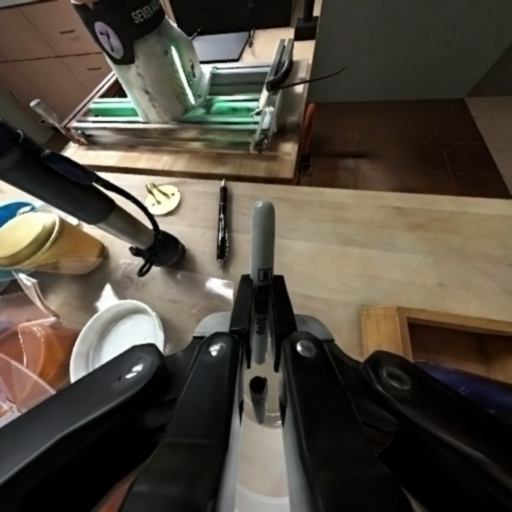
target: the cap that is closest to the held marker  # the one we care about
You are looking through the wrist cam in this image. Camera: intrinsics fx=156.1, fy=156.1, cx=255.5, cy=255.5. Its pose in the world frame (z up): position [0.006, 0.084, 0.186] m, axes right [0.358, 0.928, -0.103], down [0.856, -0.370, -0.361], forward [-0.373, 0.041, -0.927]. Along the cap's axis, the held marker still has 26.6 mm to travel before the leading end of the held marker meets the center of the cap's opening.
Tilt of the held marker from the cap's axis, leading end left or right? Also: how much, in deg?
left, 4°
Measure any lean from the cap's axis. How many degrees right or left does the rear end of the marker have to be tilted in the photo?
4° left.
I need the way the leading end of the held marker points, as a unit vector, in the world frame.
[0.64, -0.34, -0.69]
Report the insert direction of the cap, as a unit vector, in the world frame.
[0.66, -0.26, -0.70]
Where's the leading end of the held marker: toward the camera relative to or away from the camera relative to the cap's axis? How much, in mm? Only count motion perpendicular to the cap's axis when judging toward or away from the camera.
toward, 2.4 mm
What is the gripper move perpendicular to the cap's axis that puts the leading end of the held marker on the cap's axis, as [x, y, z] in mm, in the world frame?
[-2.4, -2.5, -1.3]
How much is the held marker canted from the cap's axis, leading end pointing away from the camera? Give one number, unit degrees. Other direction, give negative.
0
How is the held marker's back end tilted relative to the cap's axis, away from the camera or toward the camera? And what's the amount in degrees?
0°
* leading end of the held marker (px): [259, 364]
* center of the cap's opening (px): [257, 384]
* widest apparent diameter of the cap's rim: 17 px
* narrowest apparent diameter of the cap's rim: 14 px
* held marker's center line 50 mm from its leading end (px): [261, 304]
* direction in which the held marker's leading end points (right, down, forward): [-0.01, 0.92, 0.38]
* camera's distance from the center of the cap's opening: 15.2 cm
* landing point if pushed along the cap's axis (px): [261, 387]
